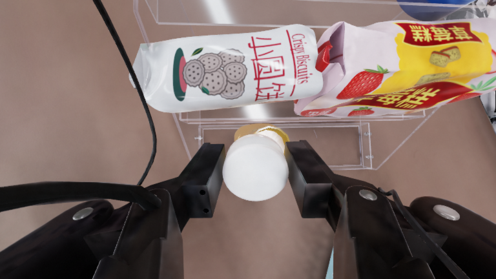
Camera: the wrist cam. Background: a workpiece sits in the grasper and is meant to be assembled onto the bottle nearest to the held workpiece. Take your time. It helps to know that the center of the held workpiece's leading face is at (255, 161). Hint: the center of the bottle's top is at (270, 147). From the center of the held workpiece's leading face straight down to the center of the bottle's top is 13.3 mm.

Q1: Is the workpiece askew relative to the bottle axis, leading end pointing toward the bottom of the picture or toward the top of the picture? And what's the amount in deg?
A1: up, 24°

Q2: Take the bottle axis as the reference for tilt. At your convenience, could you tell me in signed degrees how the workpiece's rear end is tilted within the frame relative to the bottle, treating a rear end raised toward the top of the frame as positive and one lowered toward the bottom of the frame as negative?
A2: -24°

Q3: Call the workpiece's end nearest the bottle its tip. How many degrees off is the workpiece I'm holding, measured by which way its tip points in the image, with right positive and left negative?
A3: 5°

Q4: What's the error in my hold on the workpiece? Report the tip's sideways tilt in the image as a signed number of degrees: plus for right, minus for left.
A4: 5°

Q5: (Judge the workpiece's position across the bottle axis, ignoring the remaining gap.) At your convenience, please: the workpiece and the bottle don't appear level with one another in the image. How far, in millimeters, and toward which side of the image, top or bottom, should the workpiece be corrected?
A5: Toward the top, 9.6 mm

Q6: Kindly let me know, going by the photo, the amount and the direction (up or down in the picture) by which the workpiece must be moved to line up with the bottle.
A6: Up, 9.6 mm
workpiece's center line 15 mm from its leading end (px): (255, 173)
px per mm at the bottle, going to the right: 1.3
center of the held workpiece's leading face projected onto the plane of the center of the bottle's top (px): (253, 159)
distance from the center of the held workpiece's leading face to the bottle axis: 16.4 mm
